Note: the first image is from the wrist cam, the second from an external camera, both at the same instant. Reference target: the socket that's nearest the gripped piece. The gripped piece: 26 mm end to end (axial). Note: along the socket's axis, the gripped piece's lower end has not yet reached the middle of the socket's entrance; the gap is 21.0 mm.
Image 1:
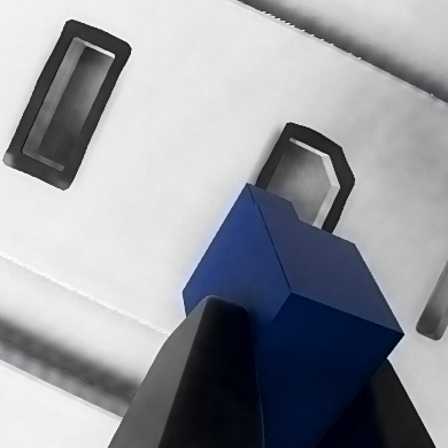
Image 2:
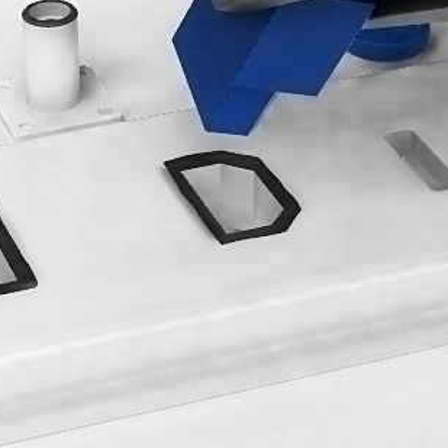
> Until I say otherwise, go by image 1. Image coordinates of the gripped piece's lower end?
[242, 251]
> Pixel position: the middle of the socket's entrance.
[294, 207]
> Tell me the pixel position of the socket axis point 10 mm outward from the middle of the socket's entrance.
[301, 212]
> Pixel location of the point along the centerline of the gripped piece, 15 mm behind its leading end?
[266, 328]
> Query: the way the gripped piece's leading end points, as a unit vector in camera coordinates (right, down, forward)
[-0.18, -0.50, 0.85]
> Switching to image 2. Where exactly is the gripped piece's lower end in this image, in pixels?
[216, 87]
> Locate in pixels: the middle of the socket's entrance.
[235, 192]
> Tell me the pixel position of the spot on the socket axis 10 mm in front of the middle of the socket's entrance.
[236, 128]
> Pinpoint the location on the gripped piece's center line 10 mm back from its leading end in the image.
[249, 31]
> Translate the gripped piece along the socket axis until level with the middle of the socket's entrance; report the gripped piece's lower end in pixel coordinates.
[215, 226]
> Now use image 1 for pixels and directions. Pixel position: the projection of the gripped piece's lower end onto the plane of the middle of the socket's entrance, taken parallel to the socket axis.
[240, 234]
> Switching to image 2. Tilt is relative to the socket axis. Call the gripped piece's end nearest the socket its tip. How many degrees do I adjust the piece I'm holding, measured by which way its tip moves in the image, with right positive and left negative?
24°
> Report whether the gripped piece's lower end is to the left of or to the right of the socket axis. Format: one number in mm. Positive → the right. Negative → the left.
-2.7
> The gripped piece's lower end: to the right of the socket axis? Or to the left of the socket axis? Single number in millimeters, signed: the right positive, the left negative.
-2.7
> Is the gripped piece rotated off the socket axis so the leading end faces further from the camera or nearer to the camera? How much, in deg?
11 deg further
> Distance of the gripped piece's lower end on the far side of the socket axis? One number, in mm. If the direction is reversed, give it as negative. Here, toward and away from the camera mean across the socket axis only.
-8.6
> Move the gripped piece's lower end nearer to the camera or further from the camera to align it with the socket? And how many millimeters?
8.6 mm further
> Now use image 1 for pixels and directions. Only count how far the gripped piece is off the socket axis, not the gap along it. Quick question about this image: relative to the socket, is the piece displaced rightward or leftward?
It's displaced leftward.
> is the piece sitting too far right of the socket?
no
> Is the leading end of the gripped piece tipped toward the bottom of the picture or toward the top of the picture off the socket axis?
Up
